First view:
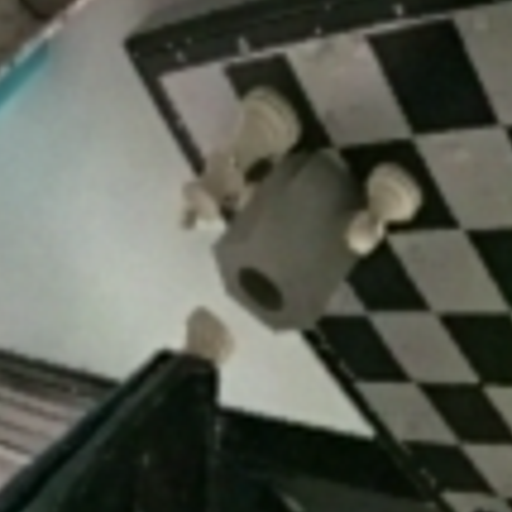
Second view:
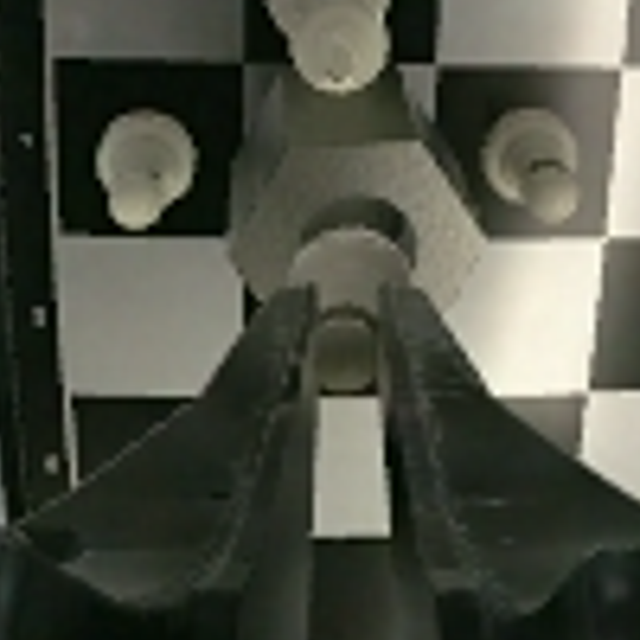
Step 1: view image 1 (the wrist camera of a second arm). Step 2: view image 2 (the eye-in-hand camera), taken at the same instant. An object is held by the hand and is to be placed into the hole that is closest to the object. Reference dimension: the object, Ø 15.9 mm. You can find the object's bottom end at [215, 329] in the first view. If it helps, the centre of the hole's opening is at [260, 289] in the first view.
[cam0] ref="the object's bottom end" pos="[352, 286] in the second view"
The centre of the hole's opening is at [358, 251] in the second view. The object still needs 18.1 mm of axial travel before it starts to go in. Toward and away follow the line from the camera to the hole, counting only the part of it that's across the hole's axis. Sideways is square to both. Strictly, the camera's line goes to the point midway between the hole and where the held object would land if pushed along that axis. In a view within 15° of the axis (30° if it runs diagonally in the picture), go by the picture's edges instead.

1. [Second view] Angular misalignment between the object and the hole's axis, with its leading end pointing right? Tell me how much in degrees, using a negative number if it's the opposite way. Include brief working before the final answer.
Leading end at [352, 286]
20 mm back along its center line: [343, 354]
If it were straight, that would be at [364, 364]
The difference has a component of 18.9 px left
At about 9.03 px/mm, that's 18.9 / 9.03 = 2.1 mm
Its tail end leans asin(2.1 / 20) = 6° that way, so its leading end points right
Answer: 6
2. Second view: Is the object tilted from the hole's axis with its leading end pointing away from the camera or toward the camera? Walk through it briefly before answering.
If it were straight, the object would be seen about 26° from end-on
It's seen about 22° from end-on
Its tail end leans 26 - 22 = 4° toward the camera, so its leading end points away from the camera
Answer: Away
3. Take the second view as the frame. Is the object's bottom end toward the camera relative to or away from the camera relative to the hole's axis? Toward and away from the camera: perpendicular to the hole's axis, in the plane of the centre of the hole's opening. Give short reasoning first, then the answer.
The second view: leading end at [352, 286], hole at [358, 251]
The first view: leading end at [215, 329], hole at [260, 289]
Let g be the gap along the axis, d the offset away from the second view's camera, and s the offset to the right in the second view
s ≈ -1.5 mm
In the second view it looks 4.3 mm out along the axis: 0.42 g + 0.91 d + 0.01 s = 4.3
In the first view it looks 16.2 mm out along the axis: 0.89 g + 0.15 d - 0.44 s = 16.2
Solving: g = 18.1 mm, d = -3.6 mm
Answer: Toward
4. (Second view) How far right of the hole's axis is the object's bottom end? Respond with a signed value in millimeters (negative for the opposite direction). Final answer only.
-1.5
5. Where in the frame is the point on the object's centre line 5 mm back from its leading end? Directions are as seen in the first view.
[204, 342]
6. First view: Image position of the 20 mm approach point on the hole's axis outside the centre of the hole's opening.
[223, 344]
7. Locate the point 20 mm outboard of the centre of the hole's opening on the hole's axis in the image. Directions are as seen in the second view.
[369, 316]
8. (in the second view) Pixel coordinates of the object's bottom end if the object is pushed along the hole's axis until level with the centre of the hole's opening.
[343, 229]
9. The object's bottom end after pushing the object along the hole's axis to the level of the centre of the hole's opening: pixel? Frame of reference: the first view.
[249, 280]
